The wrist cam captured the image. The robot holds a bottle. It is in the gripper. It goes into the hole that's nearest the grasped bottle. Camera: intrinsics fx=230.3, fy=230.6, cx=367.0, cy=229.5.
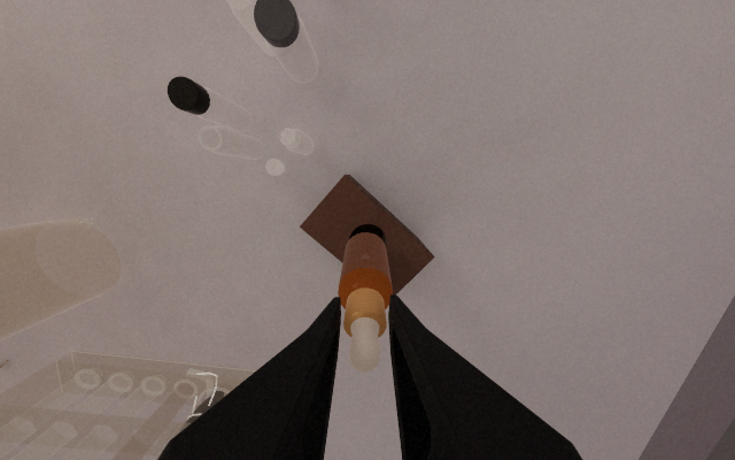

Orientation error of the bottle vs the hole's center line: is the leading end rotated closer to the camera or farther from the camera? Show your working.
If it were straight, the bottle would be seen about 18° from end-on
It's seen about 28° from end-on
Its rear end leans 28 - 18 = 10° farther from the camera, so its leading end points closer to the camera
Answer: Closer

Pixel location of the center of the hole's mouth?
(367, 242)

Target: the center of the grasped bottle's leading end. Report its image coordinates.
(365, 250)

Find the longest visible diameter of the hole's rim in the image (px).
38

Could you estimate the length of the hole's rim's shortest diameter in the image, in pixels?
36

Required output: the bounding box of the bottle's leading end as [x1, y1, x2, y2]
[345, 231, 385, 267]

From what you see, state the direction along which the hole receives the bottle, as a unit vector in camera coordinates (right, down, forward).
[-0.01, -0.23, 0.97]

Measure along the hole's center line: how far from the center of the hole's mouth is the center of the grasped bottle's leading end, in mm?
Hard to tell from this far: roughly 5 to 24 mm. A closer look would settle it.

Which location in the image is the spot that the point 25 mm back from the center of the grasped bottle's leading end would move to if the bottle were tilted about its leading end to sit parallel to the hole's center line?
(365, 263)

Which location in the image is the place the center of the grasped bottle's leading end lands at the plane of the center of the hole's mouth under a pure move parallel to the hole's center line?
(365, 242)

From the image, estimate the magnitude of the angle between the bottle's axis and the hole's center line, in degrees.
10
